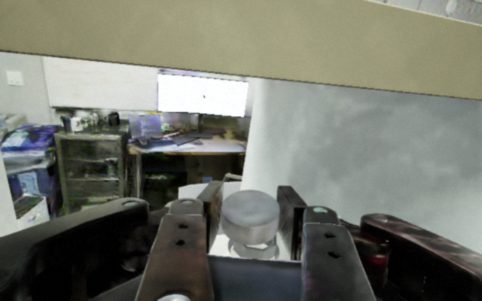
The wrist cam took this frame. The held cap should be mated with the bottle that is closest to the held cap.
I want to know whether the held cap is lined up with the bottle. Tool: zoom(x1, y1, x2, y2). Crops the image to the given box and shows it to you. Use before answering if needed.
zoom(190, 180, 310, 300)
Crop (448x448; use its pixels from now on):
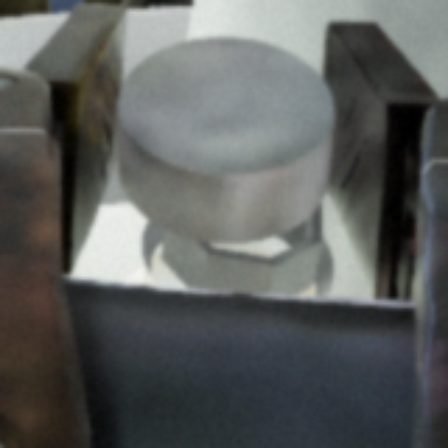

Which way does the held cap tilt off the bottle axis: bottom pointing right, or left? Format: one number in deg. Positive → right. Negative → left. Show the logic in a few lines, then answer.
Bottom at (223, 165)
10 mm back along its center line: (225, 104)
If it were straight, that would be at (234, 101)
The difference has a component of 8.2 px left
At about 7.86 px/mm, that's 8.2 / 7.86 = 1.0 mm
Its tail end leans asin(1.0 / 10) = 6° that way, so its bottom points right
So: 6

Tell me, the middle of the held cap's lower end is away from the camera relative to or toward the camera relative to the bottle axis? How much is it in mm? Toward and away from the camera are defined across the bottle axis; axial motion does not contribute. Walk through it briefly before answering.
Bottom at (223, 165), bottle at (246, 206)
Gap along the axis ≈ 7.9 mm
Pushed straight on, it lands at (215, 213)
Its miss has a component of 13.3 px toward the camera
Scale that way ≈ 4.84 px/mm
Offset = 13.3 / 4.84 = 2.7 mm
So: Toward, 2.7 mm

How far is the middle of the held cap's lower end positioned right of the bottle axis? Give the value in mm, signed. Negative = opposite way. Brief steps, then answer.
Bottom at (223, 165), bottle at (246, 206)
Gap along the axis ≈ 7.9 mm
Pushed straight on, it lands at (215, 213)
Its miss has a component of 28.7 px left
Scale that way ≈ 7.4 px/mm
Offset = 28.7 / 7.4 = 3.9 mm
So: -3.9

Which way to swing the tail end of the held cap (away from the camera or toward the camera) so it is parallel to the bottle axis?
Away
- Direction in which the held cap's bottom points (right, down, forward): [-0.01, 0.90, 0.44]
